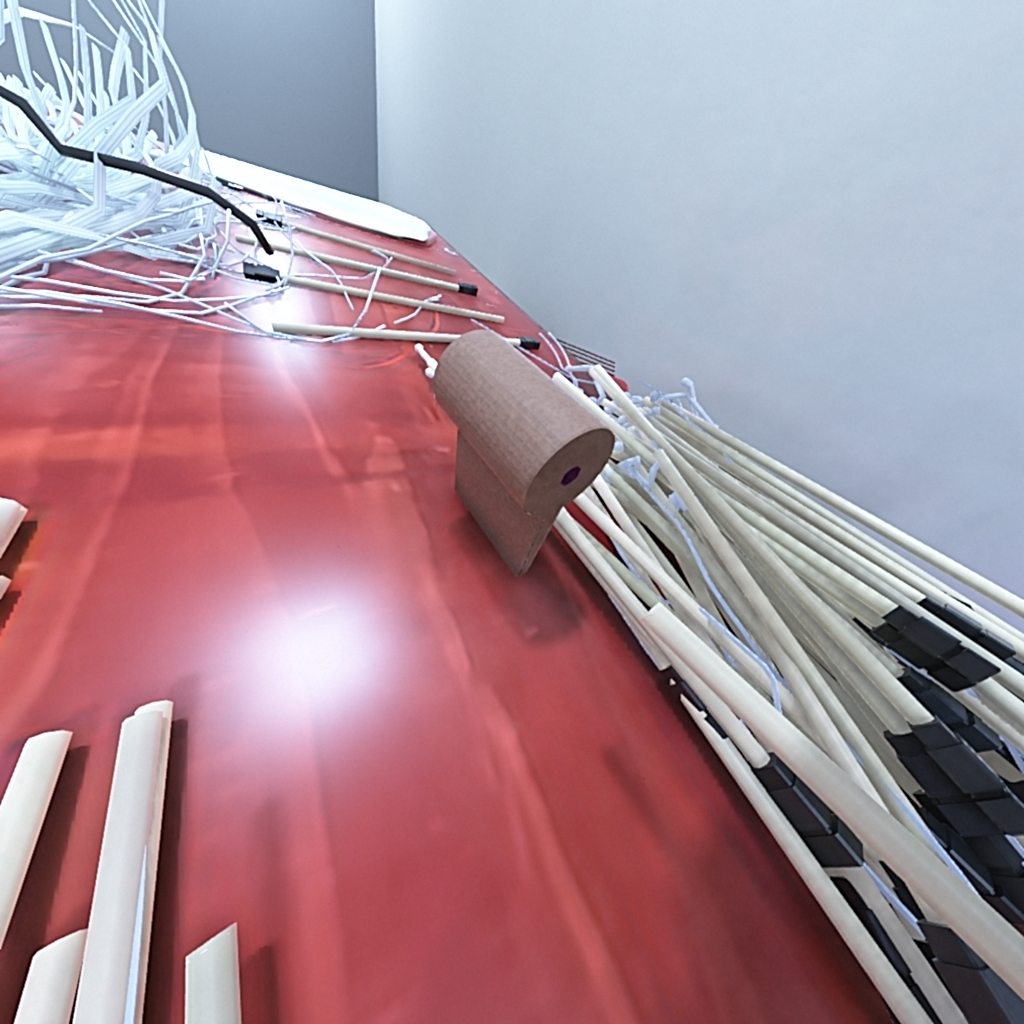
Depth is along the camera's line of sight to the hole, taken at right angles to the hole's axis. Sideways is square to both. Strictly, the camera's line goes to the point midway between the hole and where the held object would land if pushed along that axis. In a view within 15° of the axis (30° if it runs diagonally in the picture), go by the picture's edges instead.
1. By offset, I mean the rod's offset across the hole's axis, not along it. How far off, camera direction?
7.2 mm too close to the camera.

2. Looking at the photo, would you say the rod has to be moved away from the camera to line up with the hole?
Yes

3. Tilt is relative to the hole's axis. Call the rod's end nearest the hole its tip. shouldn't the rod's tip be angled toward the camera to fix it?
yes

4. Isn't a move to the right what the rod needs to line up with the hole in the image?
Yes

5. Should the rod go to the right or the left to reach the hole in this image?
The right

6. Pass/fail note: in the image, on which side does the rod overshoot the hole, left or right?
Left

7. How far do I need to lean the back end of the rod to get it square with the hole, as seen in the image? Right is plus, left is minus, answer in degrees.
-6°

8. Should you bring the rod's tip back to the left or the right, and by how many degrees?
The right, 6°

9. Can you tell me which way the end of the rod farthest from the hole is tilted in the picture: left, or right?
Right
